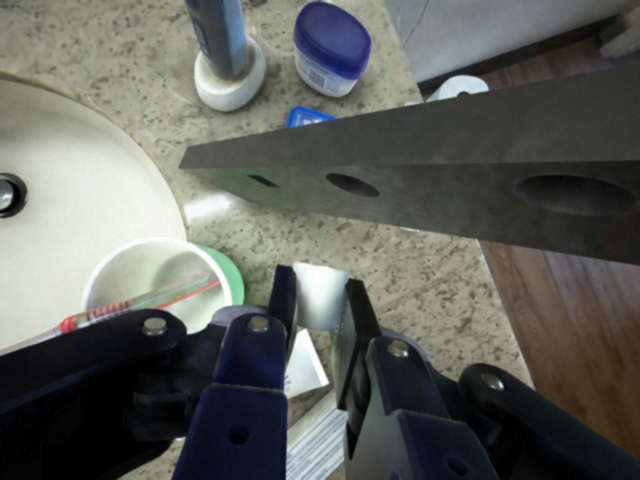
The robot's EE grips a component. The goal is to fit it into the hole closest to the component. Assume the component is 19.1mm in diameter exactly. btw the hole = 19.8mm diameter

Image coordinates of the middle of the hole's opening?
(352, 185)
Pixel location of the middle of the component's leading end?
(321, 267)
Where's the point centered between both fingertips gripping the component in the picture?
(313, 299)
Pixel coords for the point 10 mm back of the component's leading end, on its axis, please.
(316, 297)
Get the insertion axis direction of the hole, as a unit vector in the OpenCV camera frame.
[0.35, -0.93, 0.09]
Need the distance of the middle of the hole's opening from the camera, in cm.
11.9 cm
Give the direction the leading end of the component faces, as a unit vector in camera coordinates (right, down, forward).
[0.18, -0.98, 0.11]
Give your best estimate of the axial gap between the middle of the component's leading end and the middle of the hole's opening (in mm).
29.9
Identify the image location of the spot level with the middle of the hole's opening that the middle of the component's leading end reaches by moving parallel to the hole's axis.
(353, 183)
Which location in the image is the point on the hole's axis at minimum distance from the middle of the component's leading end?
(321, 267)
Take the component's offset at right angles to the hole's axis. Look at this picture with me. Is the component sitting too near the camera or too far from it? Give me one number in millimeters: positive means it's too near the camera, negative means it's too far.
+2.6 mm
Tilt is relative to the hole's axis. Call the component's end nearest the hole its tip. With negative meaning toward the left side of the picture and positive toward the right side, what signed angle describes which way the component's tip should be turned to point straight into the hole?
+10°
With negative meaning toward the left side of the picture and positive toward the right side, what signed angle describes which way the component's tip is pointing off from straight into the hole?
-10°
